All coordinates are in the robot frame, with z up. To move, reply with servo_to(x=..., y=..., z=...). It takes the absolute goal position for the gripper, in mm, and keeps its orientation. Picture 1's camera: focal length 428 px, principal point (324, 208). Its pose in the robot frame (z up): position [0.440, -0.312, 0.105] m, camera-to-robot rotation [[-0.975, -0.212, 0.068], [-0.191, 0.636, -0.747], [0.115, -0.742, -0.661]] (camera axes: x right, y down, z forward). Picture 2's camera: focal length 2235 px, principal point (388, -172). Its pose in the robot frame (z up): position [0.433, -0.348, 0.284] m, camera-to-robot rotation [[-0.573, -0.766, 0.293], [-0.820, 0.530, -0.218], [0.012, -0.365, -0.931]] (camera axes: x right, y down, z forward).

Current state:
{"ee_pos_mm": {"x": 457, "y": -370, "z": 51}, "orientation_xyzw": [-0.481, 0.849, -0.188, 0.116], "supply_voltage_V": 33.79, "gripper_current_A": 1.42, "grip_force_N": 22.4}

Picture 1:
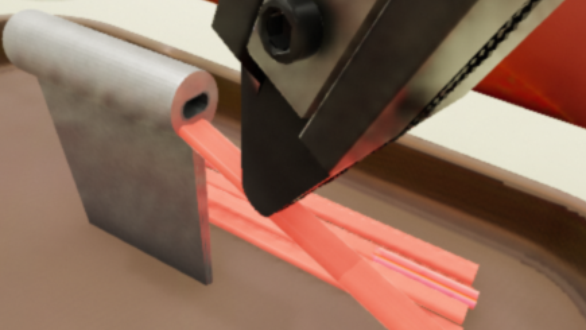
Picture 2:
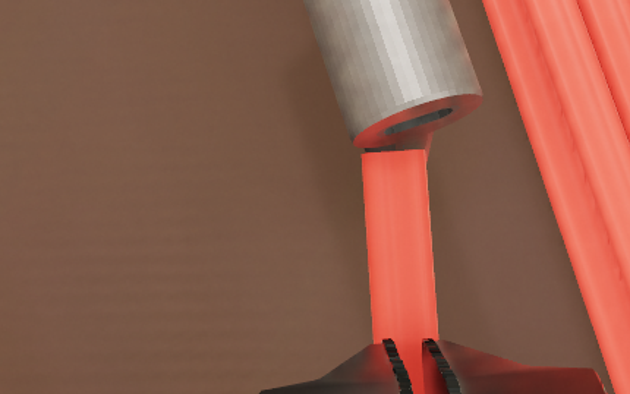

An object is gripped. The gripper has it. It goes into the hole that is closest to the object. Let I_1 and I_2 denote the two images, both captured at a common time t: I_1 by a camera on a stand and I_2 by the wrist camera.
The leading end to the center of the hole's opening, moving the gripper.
servo_to(x=458, y=-374, z=54)
